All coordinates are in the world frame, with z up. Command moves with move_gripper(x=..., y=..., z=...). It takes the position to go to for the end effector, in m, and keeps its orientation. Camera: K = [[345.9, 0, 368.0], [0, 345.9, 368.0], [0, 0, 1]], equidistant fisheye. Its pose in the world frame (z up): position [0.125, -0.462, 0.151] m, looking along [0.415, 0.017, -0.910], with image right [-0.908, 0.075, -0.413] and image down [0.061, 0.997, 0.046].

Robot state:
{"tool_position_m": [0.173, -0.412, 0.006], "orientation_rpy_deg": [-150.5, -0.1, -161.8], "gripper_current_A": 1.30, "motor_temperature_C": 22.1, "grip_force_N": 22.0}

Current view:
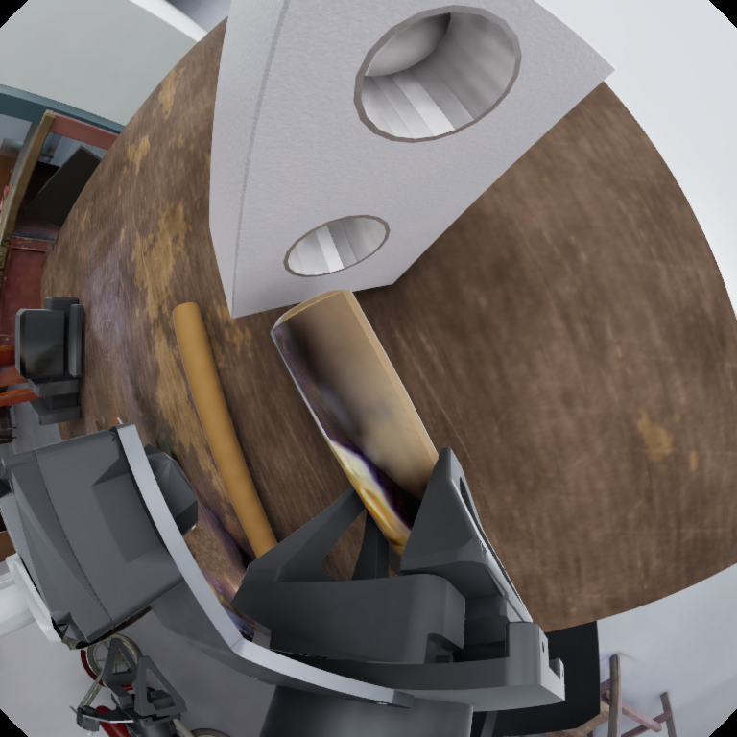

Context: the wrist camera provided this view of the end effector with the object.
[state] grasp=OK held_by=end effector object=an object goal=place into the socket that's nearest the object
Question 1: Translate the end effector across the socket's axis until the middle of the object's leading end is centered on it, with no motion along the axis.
move_gripper(x=0.157, y=-0.417, z=-0.002)
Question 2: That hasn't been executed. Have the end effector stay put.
move_gripper(x=0.173, y=-0.412, z=0.006)
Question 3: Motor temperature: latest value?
22.1 C
